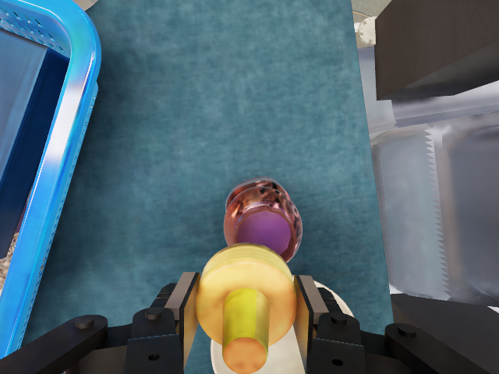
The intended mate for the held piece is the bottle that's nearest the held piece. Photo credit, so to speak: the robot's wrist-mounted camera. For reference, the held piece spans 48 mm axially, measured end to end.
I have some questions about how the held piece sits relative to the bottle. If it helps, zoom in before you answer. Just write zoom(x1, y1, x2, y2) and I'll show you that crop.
zoom(120, 104, 390, 374)
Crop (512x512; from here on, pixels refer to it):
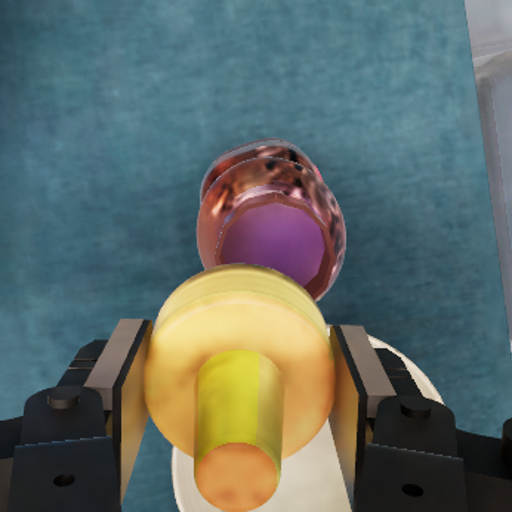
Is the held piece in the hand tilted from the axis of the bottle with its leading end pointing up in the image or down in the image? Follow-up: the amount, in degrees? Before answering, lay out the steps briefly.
Leading end at (240, 342)
30 mm back along its center line: (238, 416)
If it were straight, that would be at (239, 395)
The difference has a component of 22.2 px down in the image
At about 5.07 px/mm, that's 22.2 / 5.07 = 4.4 mm
Its back end leans asin(4.4 / 30) = 8° that way, so its leading end points up in the image
So: up, 8°
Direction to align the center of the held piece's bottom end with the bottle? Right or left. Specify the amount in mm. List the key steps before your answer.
Leading end at (240, 342), bottle at (275, 257)
Gap along the axis ≈ 39.7 mm
Pushed straight on, it lands at (241, 297)
Its miss has a component of 33.2 px left
Scale that way ≈ 3.42 px/mm
Offset = 33.2 / 3.42 = 9.7 mm
So: right, 9.7 mm
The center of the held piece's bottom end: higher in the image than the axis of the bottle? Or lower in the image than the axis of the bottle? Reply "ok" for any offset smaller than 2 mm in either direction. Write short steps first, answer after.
Leading end at (240, 342), bottle at (275, 257)
Gap along the axis ≈ 39.7 mm
Pushed straight on, it lands at (241, 297)
Its miss has a component of 39.4 px down in the image
Scale that way ≈ 3.36 px/mm
Offset = 39.4 / 3.36 = 11.7 mm
So: lower
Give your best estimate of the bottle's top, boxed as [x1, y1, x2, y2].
[215, 198, 334, 316]
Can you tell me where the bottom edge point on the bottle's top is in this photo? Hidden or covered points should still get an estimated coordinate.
(274, 316)
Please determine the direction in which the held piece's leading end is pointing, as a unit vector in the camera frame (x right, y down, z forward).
[0.01, -0.21, 0.98]
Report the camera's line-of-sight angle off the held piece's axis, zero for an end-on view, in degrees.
27°
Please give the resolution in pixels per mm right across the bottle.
3.4
